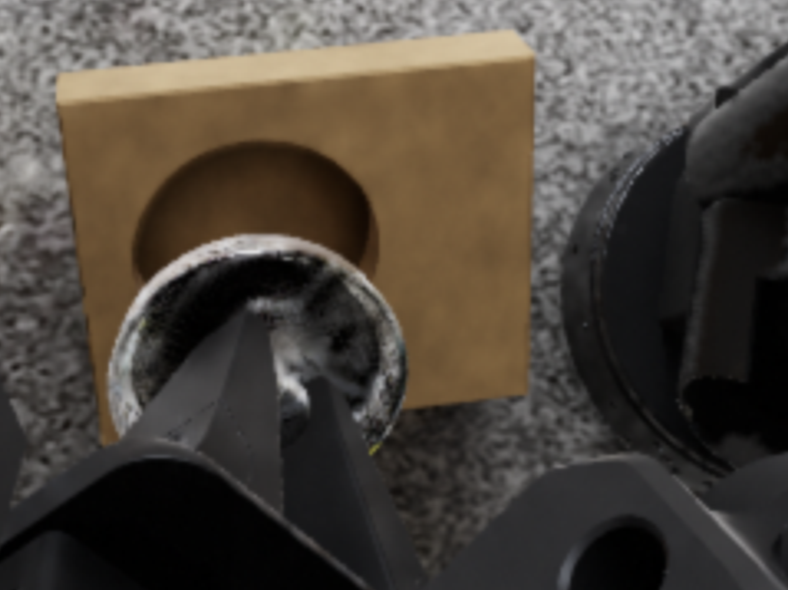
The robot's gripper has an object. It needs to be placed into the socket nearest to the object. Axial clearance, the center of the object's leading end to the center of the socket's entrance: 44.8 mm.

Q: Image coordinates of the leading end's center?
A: (254,355)
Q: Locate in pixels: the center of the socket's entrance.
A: (257,255)
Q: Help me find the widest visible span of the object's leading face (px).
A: 278
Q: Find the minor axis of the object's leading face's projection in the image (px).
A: 235
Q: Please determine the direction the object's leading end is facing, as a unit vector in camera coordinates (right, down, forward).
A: [-0.13, -0.39, 0.91]
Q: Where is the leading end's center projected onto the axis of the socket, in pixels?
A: (288,387)
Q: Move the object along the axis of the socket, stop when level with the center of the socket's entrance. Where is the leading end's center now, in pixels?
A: (228,227)
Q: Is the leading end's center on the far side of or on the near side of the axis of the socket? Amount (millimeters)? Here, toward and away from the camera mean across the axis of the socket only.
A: 6.9 mm to the near side
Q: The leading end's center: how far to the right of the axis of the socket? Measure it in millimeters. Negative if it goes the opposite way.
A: -4.1
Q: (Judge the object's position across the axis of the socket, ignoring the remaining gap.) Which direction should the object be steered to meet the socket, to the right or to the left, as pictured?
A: It should be steered to the right.
